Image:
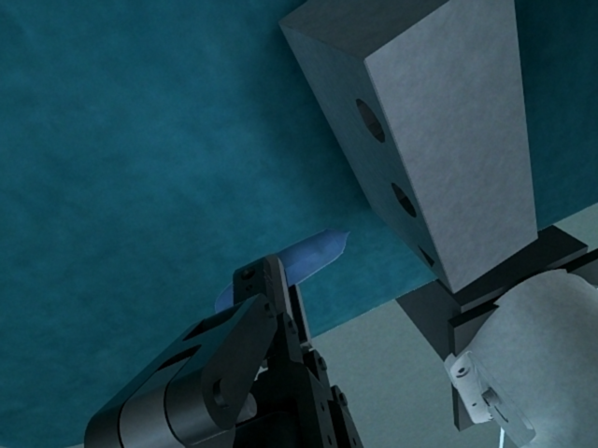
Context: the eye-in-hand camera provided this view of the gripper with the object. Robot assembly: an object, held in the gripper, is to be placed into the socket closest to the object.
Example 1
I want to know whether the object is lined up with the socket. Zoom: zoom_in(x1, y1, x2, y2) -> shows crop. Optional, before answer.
zoom_in(220, 90, 450, 320)
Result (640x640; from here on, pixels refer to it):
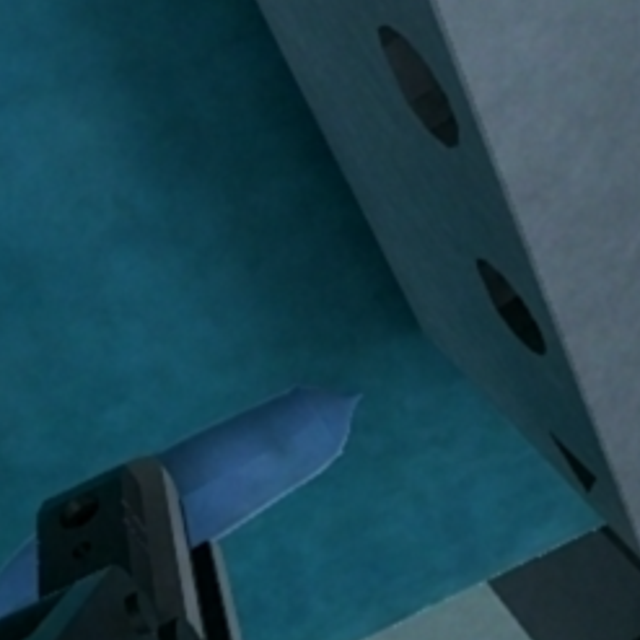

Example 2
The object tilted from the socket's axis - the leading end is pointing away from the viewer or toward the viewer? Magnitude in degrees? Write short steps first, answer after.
Leading end at (364, 392)
50 mm back along its center line: (99, 547)
If it were straight, that would be at (112, 562)
The difference has a component of 3.8 px toward the viewer
At about 1.29 px/mm, that's 3.8 / 1.29 = 2.9 mm
Its back end leans asin(2.9 / 50) = 3° that way, so its leading end points away from the viewer
So: away, 3 degrees

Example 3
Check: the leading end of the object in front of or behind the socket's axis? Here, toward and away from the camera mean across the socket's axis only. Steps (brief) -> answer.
Leading end at (364, 392), socket at (510, 307)
Gap along the axis ≈ 26.3 mm
Pushed straight in, it lands at (498, 302)
Its miss has a component of 6.2 px away from the viewer
Scale that way ≈ 1.4 px/mm
Offset = 6.2 / 1.4 = 4.4 mm
So: behind

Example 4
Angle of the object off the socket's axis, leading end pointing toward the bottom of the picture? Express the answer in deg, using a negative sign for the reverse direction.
+4

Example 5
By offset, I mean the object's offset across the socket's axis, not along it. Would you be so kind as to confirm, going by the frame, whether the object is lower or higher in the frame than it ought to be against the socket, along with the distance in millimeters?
Higher, 1.8 mm

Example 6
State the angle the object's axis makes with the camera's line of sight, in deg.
83 degrees

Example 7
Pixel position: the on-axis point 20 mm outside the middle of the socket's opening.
(405, 378)

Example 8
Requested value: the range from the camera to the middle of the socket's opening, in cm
17.7 cm

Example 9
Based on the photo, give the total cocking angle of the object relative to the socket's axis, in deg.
5 degrees
